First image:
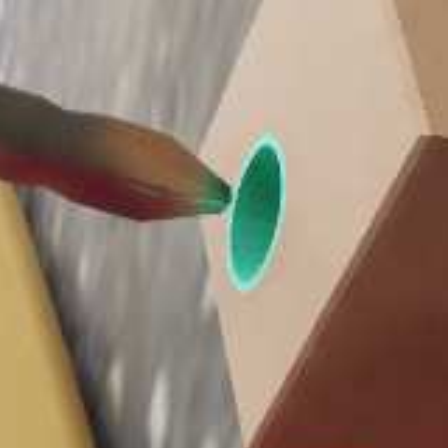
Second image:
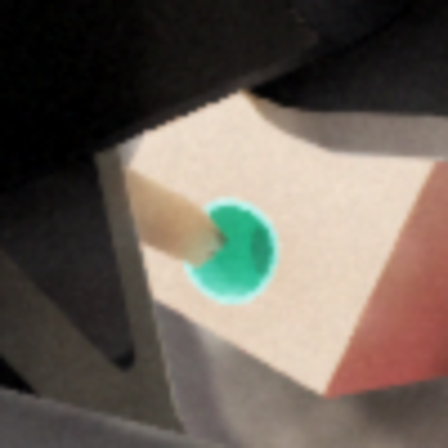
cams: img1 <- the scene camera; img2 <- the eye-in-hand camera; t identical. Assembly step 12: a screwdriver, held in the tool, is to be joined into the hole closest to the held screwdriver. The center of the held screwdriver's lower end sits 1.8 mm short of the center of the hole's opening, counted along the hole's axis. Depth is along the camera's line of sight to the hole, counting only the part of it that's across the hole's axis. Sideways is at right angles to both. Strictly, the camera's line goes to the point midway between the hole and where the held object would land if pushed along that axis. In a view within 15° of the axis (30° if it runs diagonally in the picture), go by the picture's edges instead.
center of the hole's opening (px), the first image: [254, 214]
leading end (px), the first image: [231, 202]
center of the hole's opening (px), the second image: [230, 251]
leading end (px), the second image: [216, 247]
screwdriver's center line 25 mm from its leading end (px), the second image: [148, 212]
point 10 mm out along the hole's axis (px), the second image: [192, 253]
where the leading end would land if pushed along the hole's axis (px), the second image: [222, 246]
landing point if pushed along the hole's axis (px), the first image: [253, 204]

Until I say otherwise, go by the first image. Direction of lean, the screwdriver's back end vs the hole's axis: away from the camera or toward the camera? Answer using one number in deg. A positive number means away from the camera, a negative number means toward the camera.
-10

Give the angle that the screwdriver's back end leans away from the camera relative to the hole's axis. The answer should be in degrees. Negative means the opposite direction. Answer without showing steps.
-10

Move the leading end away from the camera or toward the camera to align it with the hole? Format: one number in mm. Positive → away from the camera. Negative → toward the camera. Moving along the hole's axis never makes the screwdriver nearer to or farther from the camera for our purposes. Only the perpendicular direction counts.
-0.8

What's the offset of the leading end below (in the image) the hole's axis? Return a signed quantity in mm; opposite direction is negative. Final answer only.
-0.7

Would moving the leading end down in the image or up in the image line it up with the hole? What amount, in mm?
down, 0.7 mm

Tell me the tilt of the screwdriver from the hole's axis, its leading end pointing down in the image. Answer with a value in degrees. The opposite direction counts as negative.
+7

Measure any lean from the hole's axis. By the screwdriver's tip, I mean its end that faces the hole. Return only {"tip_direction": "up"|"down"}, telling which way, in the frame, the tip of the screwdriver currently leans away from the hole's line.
{"tip_direction": "down"}

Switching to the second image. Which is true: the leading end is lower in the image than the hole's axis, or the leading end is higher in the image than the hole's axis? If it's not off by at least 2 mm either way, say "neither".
neither
